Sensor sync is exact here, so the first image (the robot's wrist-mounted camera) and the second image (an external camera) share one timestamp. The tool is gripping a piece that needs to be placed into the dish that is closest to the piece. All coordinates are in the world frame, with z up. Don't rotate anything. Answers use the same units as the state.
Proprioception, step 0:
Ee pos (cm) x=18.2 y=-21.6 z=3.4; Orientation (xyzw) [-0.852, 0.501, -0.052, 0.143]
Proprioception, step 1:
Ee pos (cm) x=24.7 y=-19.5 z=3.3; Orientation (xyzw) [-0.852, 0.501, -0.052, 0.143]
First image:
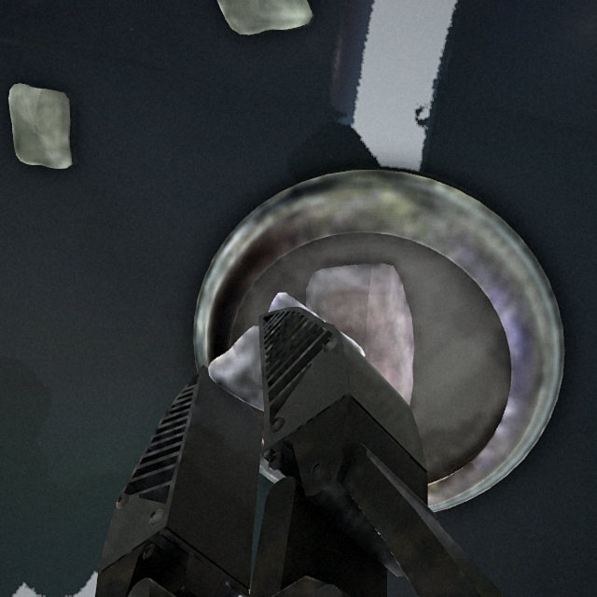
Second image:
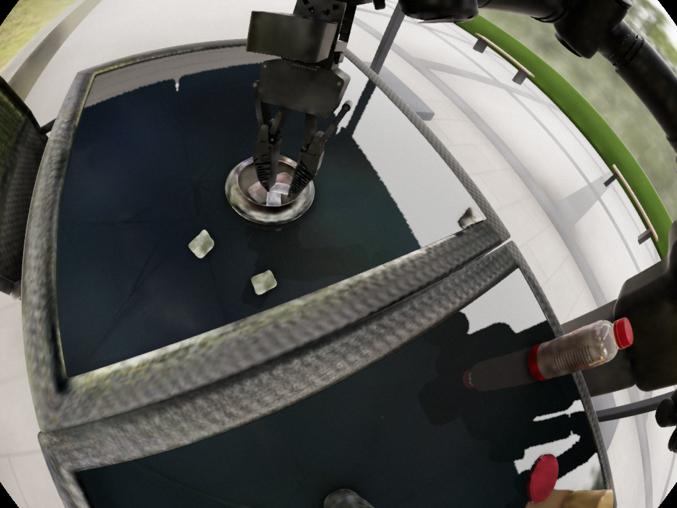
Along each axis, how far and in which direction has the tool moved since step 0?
x=6.5 y=2.1 z=-0.1
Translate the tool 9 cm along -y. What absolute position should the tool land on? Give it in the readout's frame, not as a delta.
x=24.7 y=-28.5 z=3.3
